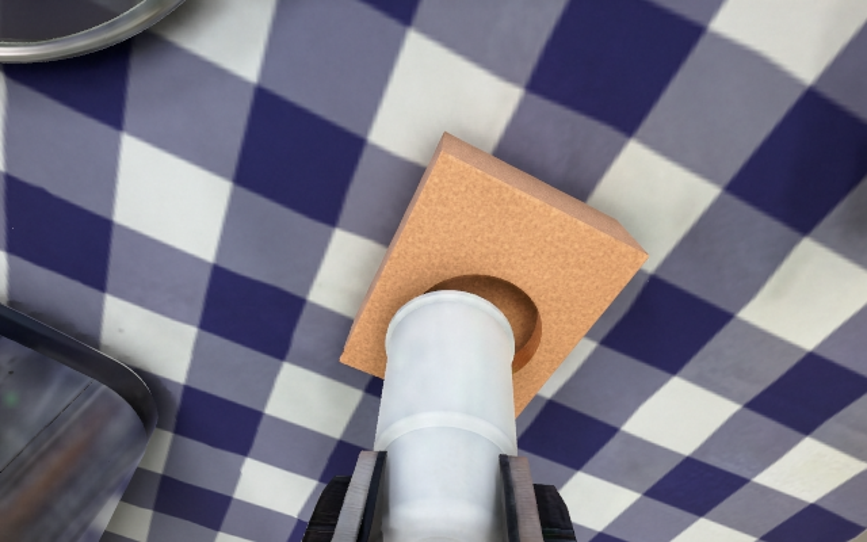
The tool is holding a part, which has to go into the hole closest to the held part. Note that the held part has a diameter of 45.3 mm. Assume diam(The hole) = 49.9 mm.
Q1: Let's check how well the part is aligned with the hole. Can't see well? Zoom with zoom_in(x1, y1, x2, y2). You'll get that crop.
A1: zoom_in(300, 132, 710, 542)
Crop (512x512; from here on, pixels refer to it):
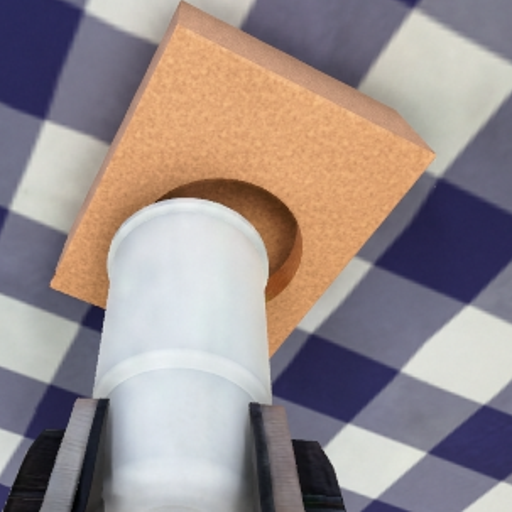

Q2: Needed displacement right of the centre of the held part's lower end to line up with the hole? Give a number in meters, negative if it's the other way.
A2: +0.009

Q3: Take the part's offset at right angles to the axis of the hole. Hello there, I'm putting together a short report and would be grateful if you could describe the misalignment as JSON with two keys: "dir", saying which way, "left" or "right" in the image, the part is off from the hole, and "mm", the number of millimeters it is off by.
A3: {"dir": "left", "mm": 9}

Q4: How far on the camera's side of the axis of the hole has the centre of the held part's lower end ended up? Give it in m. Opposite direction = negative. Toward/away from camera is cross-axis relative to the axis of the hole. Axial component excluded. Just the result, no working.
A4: +0.001

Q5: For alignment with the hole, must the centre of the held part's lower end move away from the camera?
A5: yes

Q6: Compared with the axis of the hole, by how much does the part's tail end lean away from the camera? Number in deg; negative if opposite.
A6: 0
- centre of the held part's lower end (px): x=187, y=264
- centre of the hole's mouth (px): x=217, y=251
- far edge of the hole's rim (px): x=217, y=315
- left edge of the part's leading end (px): x=109, y=264
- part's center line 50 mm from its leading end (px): x=181, y=418
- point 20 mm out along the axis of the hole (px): x=220, y=297
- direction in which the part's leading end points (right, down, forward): [0.06, -0.48, 0.88]
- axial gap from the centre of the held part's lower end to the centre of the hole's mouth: 0.007 m
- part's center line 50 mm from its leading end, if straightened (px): x=183, y=417
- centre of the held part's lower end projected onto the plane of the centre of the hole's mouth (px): x=187, y=249
